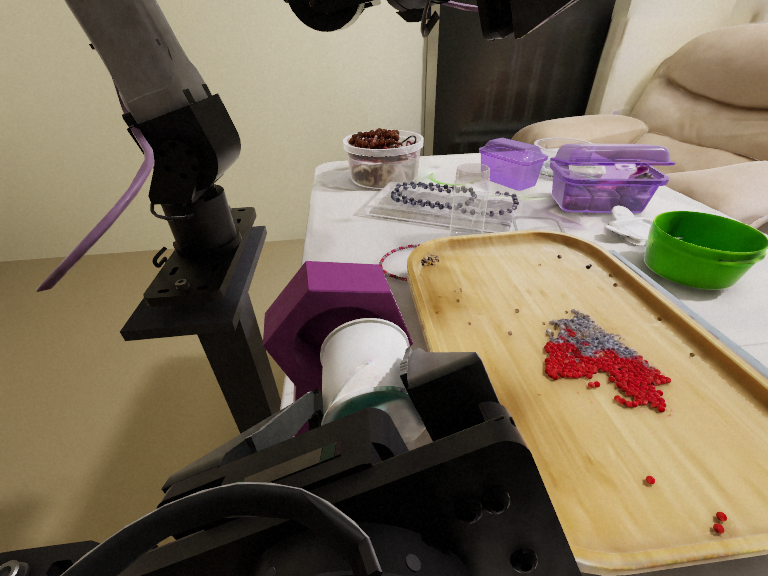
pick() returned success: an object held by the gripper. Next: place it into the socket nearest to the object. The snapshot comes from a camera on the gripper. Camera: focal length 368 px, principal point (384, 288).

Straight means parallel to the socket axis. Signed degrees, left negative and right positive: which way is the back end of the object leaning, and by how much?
-4°

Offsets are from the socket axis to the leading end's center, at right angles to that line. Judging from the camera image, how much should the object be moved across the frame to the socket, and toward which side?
11.2 mm toward the left

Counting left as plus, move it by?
11.2 mm

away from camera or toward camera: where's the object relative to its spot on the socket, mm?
away from camera, 5.5 mm

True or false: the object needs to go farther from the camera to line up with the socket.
False

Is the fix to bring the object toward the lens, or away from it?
Toward the lens, 5.5 mm.
